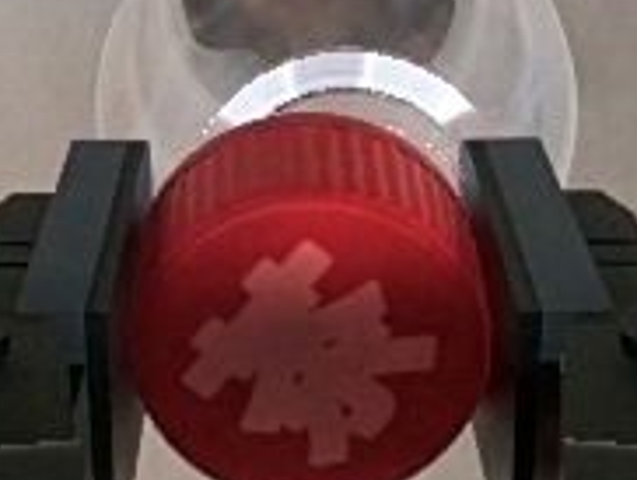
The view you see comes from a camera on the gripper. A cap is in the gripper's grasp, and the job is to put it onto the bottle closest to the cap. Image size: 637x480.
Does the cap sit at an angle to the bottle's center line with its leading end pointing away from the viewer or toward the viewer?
toward
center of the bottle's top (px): [352, 254]
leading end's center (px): [306, 267]
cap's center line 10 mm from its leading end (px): [308, 322]
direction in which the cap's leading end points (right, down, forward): [0.01, -0.37, 0.93]
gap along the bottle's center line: 0.5 cm
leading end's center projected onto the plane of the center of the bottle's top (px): [306, 252]
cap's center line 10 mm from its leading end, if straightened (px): [306, 301]
